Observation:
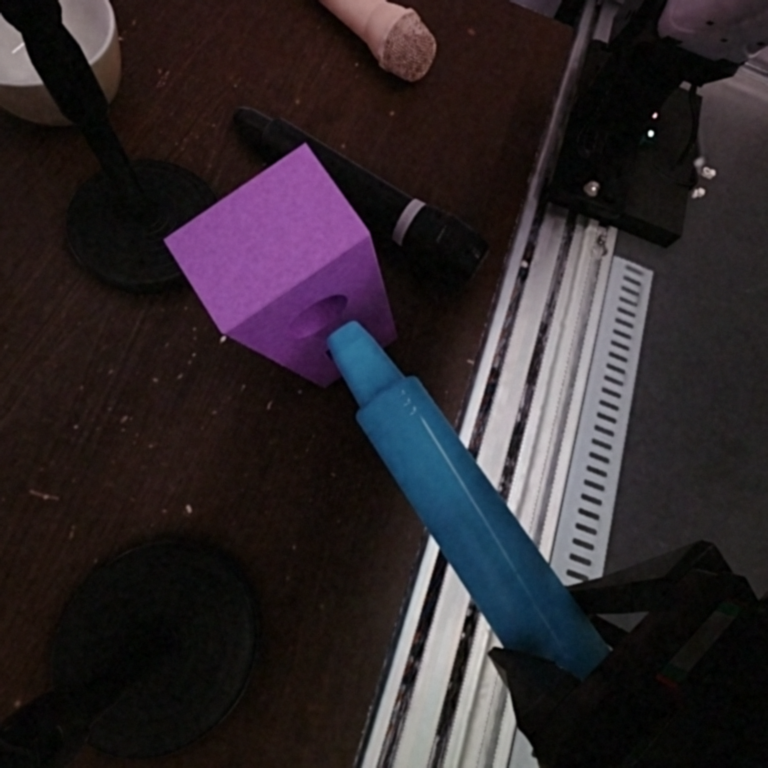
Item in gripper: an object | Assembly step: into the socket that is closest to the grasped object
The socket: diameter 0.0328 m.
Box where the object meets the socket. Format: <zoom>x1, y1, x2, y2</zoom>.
<zoom>140, 210, 490, 560</zoom>
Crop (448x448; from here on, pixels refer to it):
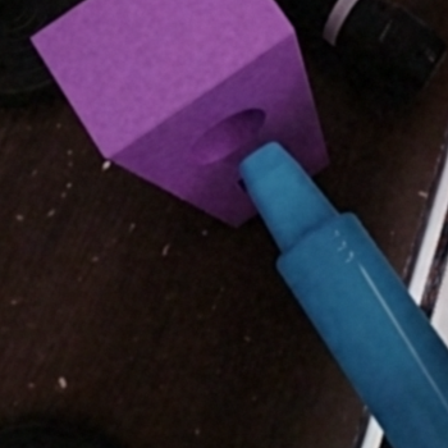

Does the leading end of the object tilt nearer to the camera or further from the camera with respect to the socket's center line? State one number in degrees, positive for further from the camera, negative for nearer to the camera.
1

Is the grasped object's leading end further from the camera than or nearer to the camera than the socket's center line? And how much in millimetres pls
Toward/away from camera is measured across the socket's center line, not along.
3.3 mm nearer

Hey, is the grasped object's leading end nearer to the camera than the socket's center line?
yes
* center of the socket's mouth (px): (227, 137)
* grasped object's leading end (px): (258, 155)
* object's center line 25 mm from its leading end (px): (297, 213)
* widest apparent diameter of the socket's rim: 91 px
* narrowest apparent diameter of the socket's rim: 33 px
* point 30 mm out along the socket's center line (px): (272, 205)
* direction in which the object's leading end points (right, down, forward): [-0.55, -0.81, 0.18]

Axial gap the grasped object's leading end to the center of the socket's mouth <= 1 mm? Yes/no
no
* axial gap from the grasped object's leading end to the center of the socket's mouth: 13.0 mm
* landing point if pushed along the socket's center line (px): (238, 126)
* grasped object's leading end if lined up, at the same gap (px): (247, 166)
